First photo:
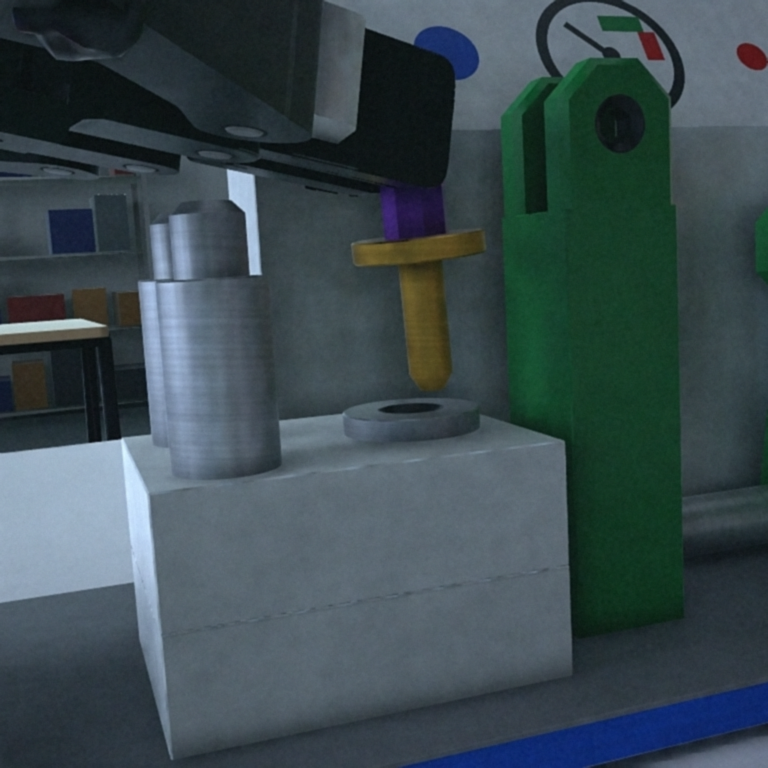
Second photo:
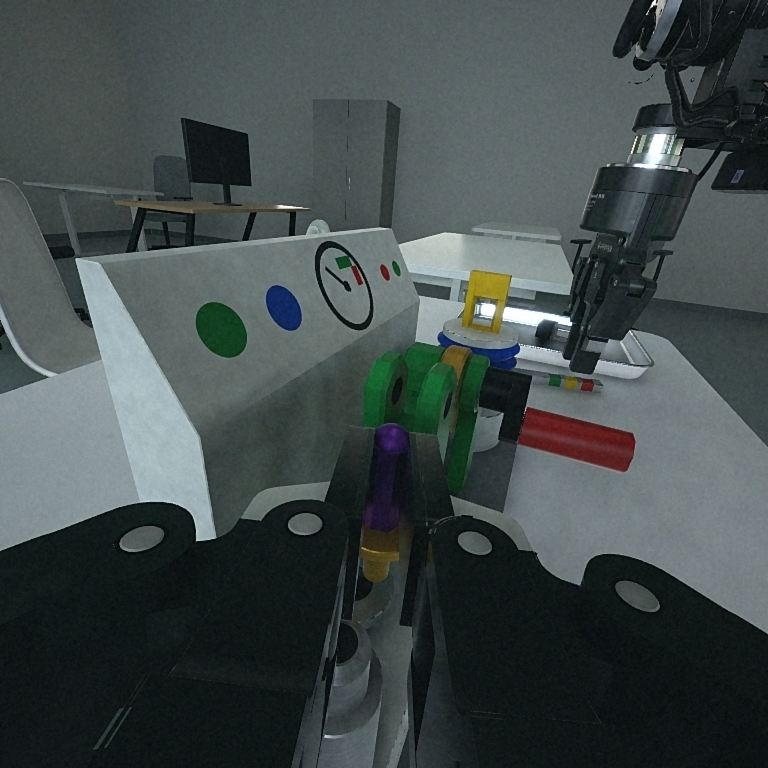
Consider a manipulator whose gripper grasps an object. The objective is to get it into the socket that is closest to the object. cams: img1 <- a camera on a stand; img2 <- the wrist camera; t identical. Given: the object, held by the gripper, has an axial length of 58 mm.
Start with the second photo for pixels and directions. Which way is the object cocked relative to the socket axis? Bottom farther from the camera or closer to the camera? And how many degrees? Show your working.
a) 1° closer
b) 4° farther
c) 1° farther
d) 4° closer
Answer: If it were straight, the object would be seen about 37° from end-on
It's seen about 33° from end-on
Its upper end leans 37 - 33 = 4° closer to the camera, so its bottom points farther from the camera
Answer: b

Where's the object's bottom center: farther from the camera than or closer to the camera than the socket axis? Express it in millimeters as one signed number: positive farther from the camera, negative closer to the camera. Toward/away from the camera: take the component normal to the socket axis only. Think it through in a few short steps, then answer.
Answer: The second photo: bottom at (374, 575), socket at (353, 582)
The first photo: bottom at (432, 388), socket at (410, 408)
Let g be the gap along the axis, d the offset away from the second photo's camera, and s the offset to the right in the second photo
s ≈ 6.6 mm
In the second photo it looks 2.1 mm out along the axis: 0.59 g + 0.8 d - 0.03 s = 2.1
In the first photo it looks 3.4 mm out along the axis: 0.99 g + 0.1 d - 0.11 s = 3.4
Solving: g = 4.2 mm, d = -0.2 mm
Answer: -0.2

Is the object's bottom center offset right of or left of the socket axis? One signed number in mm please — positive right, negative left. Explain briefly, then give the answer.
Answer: Bottom at (374, 575), socket at (353, 582)
Gap along the axis ≈ 4.3 mm
Pushed straight in, it lands at (374, 584)
Its miss has a component of 20.7 px right
Scale that way ≈ 3.13 px/mm
Offset = 20.7 / 3.13 = 6.6 mm
Answer: 6.6

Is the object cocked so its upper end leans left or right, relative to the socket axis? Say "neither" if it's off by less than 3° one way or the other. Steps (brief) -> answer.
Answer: Bottom at (374, 575)
50 mm back along its center line: (389, 454)
If it were straight, that would be at (387, 444)
The difference has a component of 2.3 px right
At about 3.94 px/mm, that's 2.3 / 3.94 = 0.6 mm
Its upper end leans asin(0.6 / 50) = 1° that way, so its bottom points left
Answer: neither
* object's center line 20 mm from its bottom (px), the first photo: (421, 280)
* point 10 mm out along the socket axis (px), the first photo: (407, 355)
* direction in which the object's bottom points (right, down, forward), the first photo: [0.11, 0.98, 0.18]
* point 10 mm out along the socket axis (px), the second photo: (354, 561)
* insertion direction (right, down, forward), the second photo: [-0.08, 0.89, 0.44]
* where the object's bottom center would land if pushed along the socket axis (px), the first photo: (433, 411)

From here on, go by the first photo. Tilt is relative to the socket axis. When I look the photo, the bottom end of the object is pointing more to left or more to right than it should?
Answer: right

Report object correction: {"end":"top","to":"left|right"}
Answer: {"end":"top","to":"right"}
